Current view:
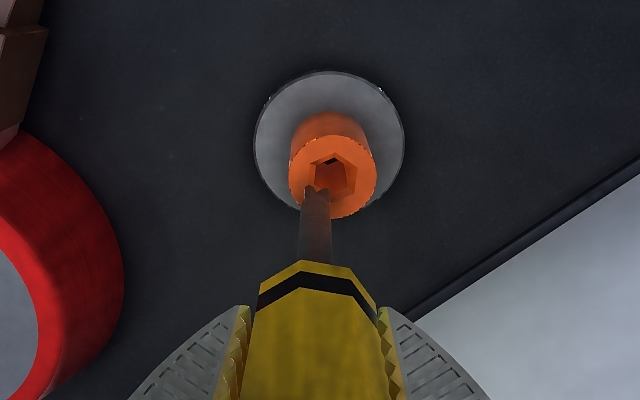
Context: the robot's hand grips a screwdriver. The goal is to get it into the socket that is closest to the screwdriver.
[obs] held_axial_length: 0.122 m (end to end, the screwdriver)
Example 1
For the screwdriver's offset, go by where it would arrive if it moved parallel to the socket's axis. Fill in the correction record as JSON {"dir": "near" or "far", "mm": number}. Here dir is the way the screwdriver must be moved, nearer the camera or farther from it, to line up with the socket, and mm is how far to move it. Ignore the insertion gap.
{"dir": "near", "mm": 5}
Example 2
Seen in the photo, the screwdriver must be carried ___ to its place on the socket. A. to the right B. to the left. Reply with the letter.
A
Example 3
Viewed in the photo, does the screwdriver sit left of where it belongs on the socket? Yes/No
Yes
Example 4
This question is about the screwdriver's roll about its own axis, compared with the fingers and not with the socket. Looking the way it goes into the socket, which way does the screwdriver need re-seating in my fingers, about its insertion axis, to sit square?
Counterclockwise
